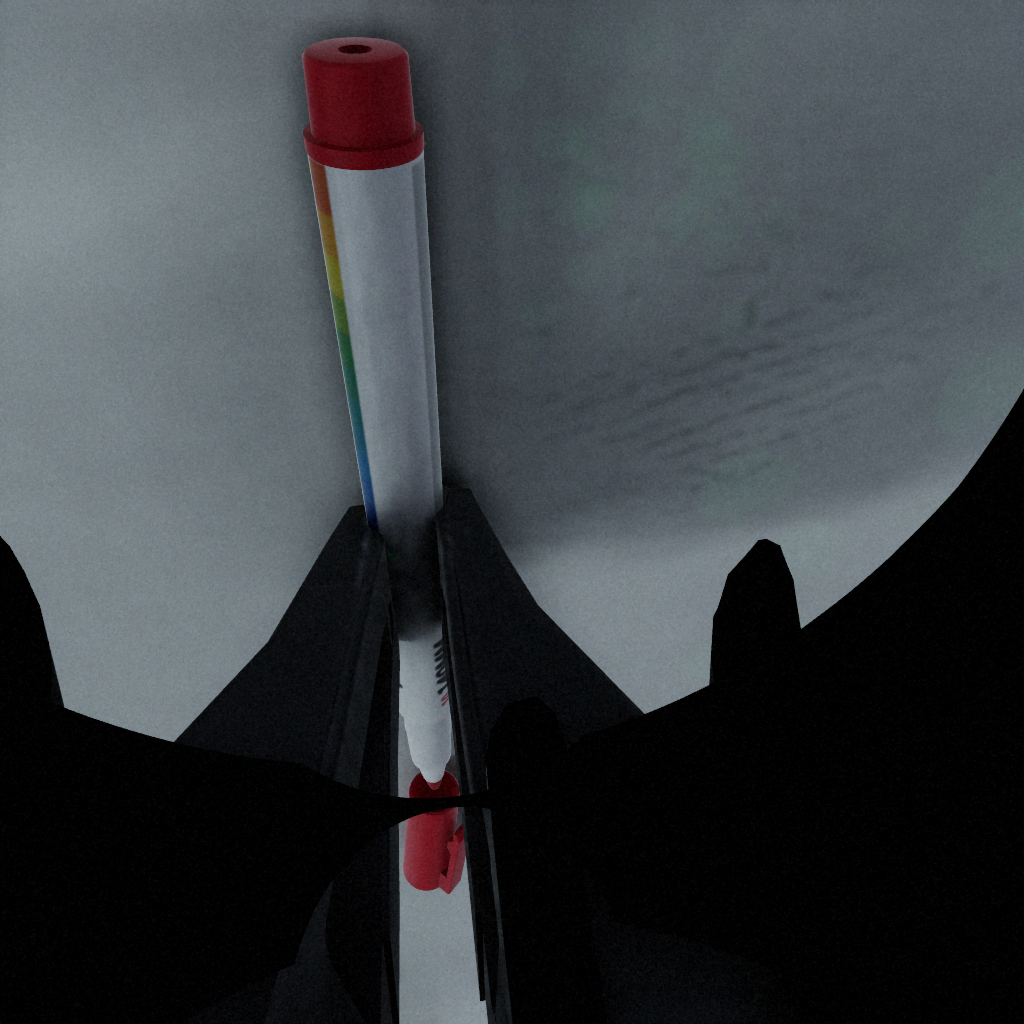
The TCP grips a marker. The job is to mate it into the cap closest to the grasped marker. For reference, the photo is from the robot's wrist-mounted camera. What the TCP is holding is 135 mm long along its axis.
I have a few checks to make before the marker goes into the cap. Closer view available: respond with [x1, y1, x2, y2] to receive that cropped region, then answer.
[370, 710, 500, 840]
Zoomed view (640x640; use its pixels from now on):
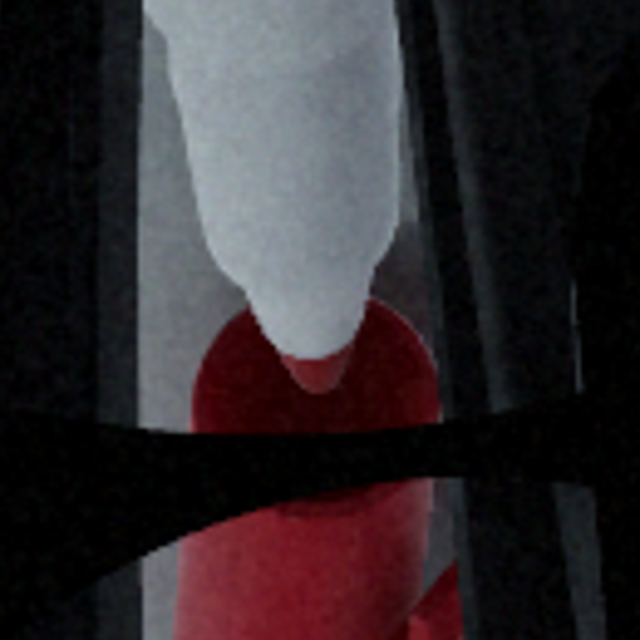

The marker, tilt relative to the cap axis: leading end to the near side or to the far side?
far side

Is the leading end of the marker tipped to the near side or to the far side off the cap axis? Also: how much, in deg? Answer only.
2° to the far side

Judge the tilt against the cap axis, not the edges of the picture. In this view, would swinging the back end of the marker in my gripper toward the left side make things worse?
Yes

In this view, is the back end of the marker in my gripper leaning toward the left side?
Yes

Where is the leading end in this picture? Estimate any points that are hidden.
x=319, y=378

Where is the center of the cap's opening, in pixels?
x=317, y=398

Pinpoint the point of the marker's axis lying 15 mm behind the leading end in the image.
x=301, y=213

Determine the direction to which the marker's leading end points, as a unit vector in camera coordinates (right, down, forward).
[-0.03, 0.71, 0.71]

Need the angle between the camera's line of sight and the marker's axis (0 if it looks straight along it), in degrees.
25

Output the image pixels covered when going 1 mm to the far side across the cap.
22.1

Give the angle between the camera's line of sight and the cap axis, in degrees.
26

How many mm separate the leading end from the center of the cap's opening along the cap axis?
2.6 mm

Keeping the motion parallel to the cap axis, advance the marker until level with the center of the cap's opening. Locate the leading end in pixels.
x=317, y=407

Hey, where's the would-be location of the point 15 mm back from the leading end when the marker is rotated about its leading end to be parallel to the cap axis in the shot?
x=335, y=200
